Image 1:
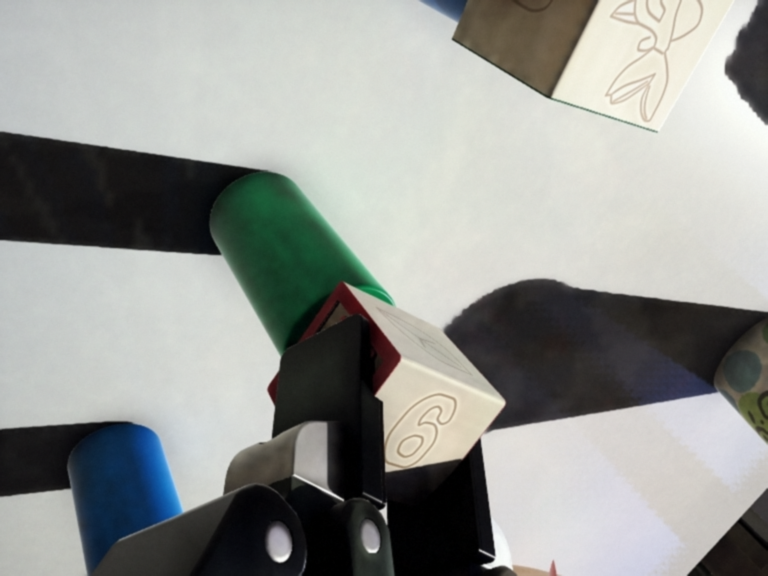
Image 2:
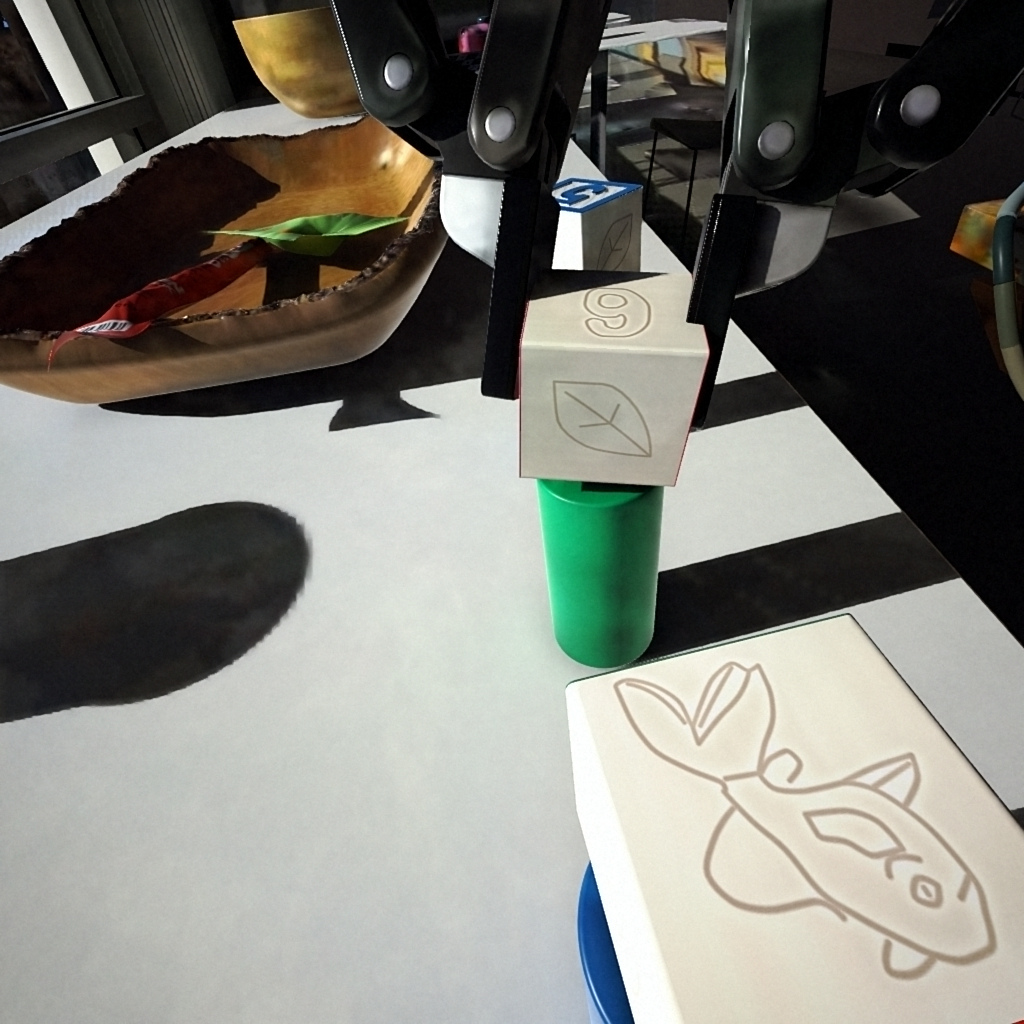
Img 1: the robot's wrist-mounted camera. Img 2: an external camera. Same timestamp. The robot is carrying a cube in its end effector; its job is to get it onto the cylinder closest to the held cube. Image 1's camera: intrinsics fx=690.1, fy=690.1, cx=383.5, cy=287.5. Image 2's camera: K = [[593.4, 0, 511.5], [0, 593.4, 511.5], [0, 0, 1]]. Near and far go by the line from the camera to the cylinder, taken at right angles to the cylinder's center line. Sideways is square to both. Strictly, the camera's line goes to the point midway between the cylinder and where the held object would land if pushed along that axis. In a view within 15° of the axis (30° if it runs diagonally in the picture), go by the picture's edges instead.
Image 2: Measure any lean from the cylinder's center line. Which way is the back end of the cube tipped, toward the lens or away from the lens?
Toward the lens
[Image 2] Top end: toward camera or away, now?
toward
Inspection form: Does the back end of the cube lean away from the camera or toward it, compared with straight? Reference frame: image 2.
The back end leans 3.6° toward the camera.
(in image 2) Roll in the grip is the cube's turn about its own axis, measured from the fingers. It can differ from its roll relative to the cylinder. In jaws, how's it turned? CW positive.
-9.8°
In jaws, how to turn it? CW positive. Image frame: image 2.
+9.8°
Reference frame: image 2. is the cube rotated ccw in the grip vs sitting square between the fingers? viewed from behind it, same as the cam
yes
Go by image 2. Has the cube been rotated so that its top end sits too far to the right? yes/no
yes
